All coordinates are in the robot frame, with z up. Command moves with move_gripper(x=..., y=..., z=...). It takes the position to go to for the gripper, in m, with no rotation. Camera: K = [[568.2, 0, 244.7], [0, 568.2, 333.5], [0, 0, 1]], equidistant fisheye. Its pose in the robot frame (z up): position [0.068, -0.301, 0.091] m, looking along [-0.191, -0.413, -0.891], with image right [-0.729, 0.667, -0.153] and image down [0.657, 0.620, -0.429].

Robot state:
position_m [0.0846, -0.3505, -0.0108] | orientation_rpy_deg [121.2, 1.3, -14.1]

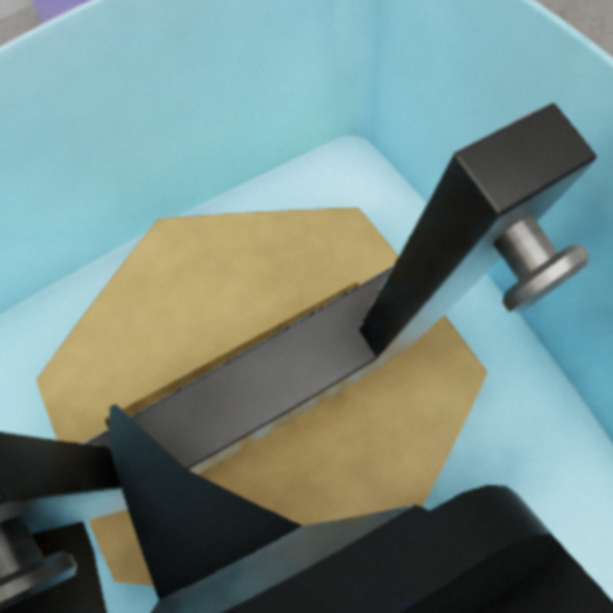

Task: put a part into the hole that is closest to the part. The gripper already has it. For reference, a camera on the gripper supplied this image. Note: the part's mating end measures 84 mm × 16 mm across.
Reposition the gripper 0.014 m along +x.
move_gripper(x=0.0986, y=-0.3505, z=-0.0108)
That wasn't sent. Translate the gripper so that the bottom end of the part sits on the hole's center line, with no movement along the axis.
move_gripper(x=0.0795, y=-0.3626, z=-0.0108)
